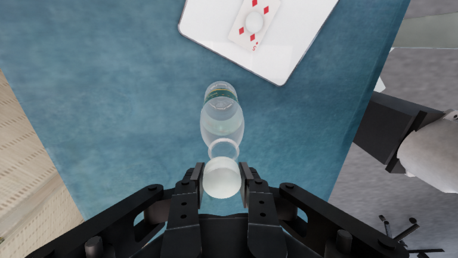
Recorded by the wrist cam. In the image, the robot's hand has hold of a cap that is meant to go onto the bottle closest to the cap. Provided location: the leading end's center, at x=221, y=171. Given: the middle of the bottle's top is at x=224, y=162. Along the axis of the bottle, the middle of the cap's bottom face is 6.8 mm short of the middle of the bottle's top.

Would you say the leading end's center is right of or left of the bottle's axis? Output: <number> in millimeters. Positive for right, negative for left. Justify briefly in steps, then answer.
Leading end at x=221, y=171, bottle at x=224, y=162
Gap along the axis ≈ 6.8 mm
Pushed straight on, it lands at x=221, y=166
Its miss has a component of 2.8 px left
Scale that way ≈ 1.1 px/mm
Offset = 2.8 / 1.1 = 2.5 mm
Final answer: -2.5
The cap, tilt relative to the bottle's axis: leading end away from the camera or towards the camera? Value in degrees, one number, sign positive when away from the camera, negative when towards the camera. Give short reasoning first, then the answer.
If it were straight, the cap would be seen about 40° from end-on
It's seen about 38° from end-on
Its rear end leans 40 - 38 = 2° towards the camera, so its leading end points away from the camera
Final answer: 2
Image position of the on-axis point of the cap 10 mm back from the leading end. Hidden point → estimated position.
x=221, y=178
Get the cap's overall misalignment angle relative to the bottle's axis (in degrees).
3
